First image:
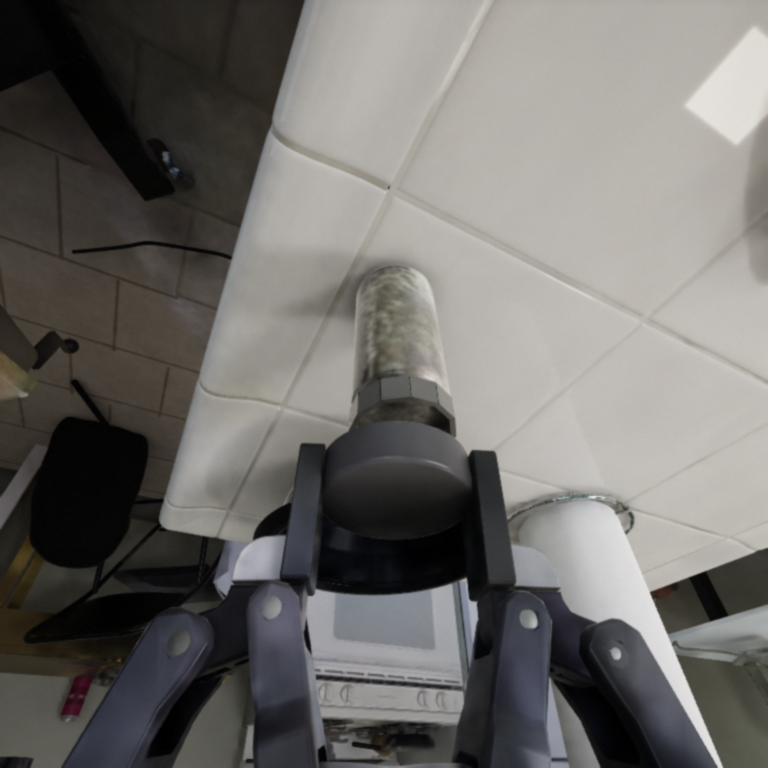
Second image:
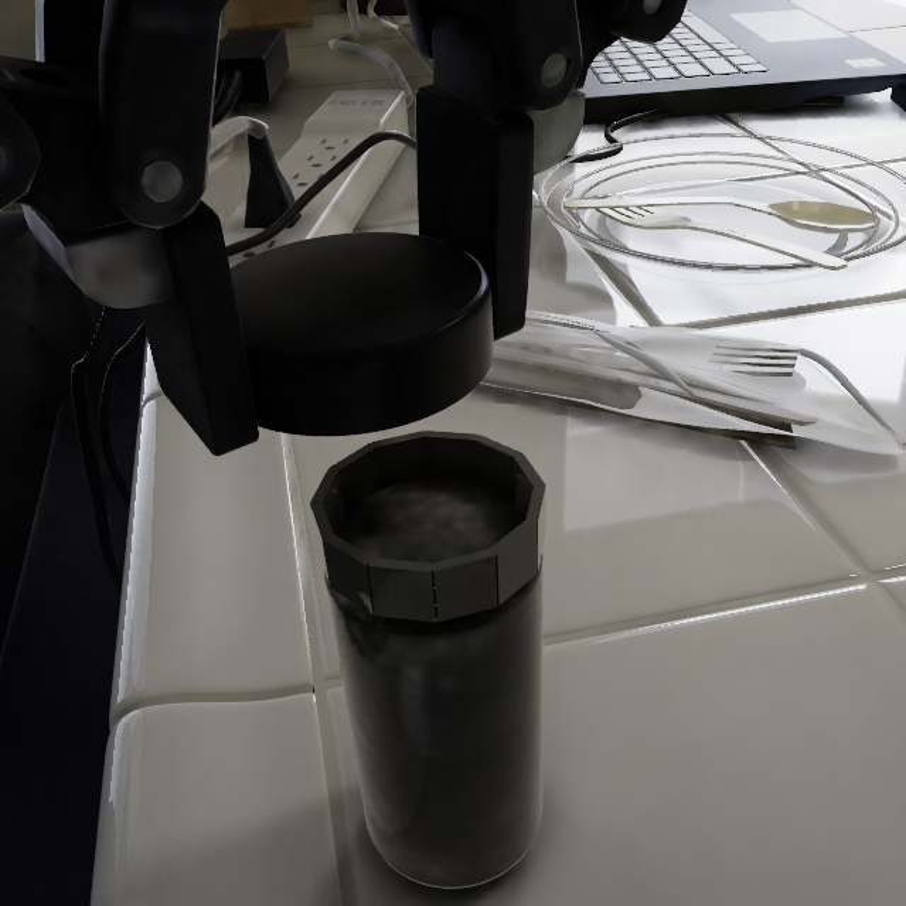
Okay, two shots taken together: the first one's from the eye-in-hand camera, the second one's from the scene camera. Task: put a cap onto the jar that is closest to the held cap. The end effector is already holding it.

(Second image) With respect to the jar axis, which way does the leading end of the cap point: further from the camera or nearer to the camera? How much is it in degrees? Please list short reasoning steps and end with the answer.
If it were straight, the cap would be seen about 61° from end-on
It's seen about 62° from end-on
Its rear end leans 62 - 61 = 1° further from the camera, so its leading end points nearer to the camera
=> 1 deg nearer
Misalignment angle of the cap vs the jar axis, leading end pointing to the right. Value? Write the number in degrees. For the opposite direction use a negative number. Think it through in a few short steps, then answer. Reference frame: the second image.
Leading end at (353,359)
10 mm back along its center line: (345,303)
If it were straight, that would be at (347,303)
The difference has a component of 1.4 px to the left
At about 6.46 px/mm, that's 1.4 / 6.46 = 0.2 mm
Its rear end leans asin(0.2 / 10) = 1° that way, so its leading end points to the right
=> 1
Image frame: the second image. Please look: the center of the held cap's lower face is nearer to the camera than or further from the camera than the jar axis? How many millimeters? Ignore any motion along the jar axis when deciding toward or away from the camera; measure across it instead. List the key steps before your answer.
The second image: leading end at (353,359), jar at (427,492)
The first image: leading end at (395,467), jar at (403,434)
Let g be the gap along the axis, d the offset away from the second image's camera, and s the offset to the right in the second image
s ≈ -9.9 mm
In the second image it looks 22.3 mm out along the axis: 0.8 g + 0.6 d + 0.02 s = 22.3
In the first image it looks 10.2 mm out along the axis: 0.8 g - 0.48 d + 0.36 s = 10.2
Solving: g = 22.1 mm, d = 8.1 mm
=> 8.1 mm further
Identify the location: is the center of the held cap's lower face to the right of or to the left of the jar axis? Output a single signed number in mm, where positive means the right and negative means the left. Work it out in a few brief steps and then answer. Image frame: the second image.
Leading end at (353,359), jar at (427,492)
Gap along the axis ≈ 22.2 mm
Pushed straight on, it lands at (367,471)
Its miss has a component of 57.7 px to the left
Scale that way ≈ 5.84 px/mm
Offset = 57.7 / 5.84 = 9.9 mm
=> -9.9
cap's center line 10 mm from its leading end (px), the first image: (395,496)
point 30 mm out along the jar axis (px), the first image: (407,509)
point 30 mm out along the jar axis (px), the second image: (415,334)
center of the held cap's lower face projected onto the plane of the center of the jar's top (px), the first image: (392,412)
